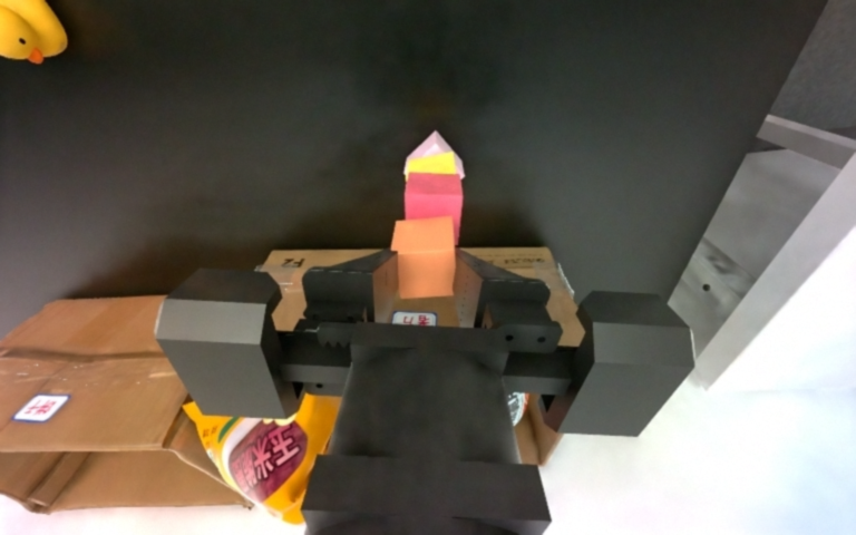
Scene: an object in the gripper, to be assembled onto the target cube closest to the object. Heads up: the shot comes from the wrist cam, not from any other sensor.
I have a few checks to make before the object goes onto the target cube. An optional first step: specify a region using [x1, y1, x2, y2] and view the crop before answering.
[350, 180, 480, 310]
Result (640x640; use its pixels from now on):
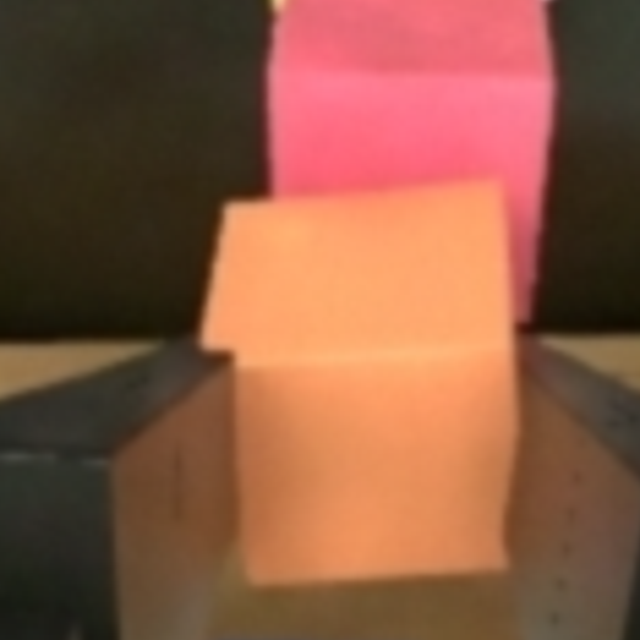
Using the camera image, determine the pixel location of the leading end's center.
(379, 300)
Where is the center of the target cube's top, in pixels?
(406, 206)
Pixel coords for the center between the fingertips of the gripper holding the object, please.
(390, 350)
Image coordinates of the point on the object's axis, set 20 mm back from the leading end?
(375, 394)
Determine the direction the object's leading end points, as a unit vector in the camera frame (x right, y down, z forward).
[0.03, -0.65, 0.76]
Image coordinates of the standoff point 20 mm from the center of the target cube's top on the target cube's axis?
(405, 293)
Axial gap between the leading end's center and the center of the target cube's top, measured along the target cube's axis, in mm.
2.1 mm
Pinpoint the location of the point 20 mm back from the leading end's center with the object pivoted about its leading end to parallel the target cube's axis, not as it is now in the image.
(376, 391)
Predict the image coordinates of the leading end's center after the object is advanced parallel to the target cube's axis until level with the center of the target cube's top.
(380, 291)
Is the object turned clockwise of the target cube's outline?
No.
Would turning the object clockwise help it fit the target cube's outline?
Yes.
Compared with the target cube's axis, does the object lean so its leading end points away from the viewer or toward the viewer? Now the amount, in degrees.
1 deg toward
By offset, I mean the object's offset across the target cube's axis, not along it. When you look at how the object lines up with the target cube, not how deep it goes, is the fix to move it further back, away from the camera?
No
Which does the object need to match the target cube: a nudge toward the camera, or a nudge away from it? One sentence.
It needs a nudge toward the camera.
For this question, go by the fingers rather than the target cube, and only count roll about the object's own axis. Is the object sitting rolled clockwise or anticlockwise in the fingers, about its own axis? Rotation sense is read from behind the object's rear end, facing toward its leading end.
anticlockwise
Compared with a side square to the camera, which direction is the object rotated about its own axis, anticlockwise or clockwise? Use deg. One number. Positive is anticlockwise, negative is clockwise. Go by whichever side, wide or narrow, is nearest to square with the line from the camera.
9
